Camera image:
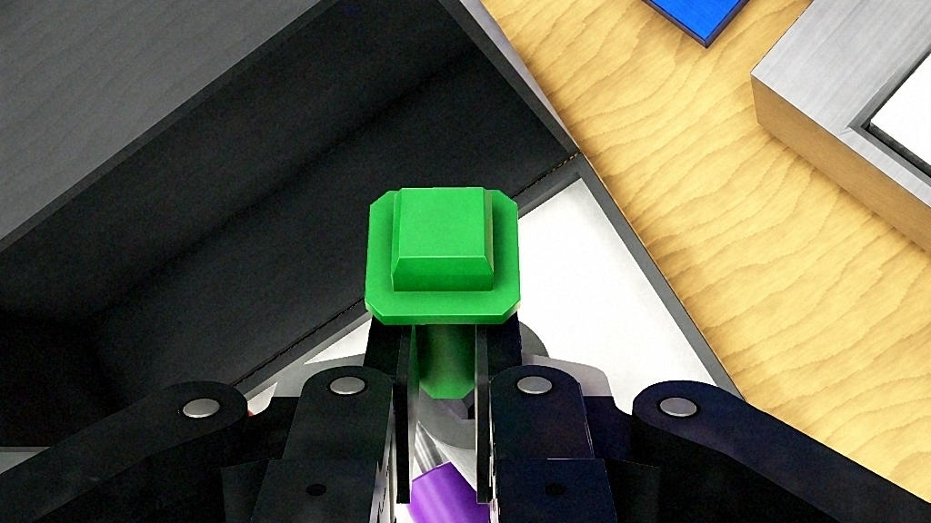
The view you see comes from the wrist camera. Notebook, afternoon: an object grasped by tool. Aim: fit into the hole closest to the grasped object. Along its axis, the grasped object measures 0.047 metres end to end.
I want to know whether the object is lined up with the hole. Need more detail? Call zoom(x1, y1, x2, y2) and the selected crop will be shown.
zoom(270, 160, 570, 460)
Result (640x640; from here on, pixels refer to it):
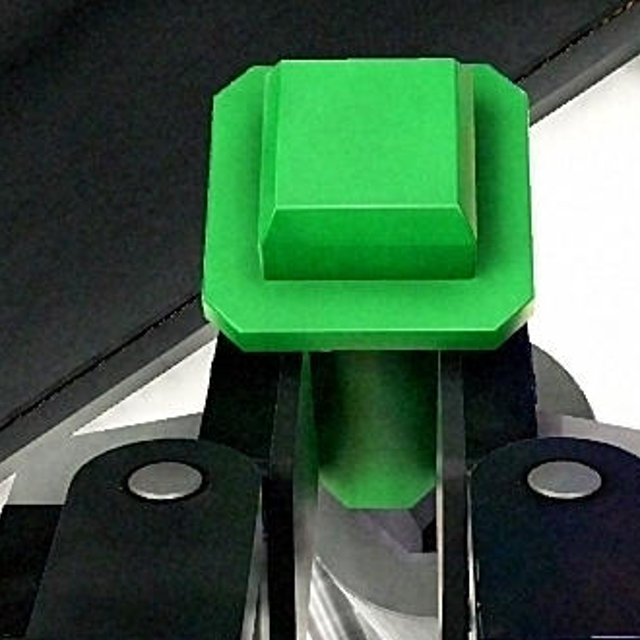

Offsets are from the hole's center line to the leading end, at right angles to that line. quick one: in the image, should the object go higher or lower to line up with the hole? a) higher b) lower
a

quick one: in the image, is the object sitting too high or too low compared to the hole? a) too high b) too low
b

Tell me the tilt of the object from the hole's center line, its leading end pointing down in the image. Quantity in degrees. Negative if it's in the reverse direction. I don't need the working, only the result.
7

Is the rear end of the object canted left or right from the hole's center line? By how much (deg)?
12° right
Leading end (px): (380, 441)
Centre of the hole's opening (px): (445, 466)
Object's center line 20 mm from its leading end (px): (375, 325)
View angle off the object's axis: 27°
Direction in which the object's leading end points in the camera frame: [0.01, 0.55, 0.84]
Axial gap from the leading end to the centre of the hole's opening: 13 mm
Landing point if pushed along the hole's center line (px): (412, 490)
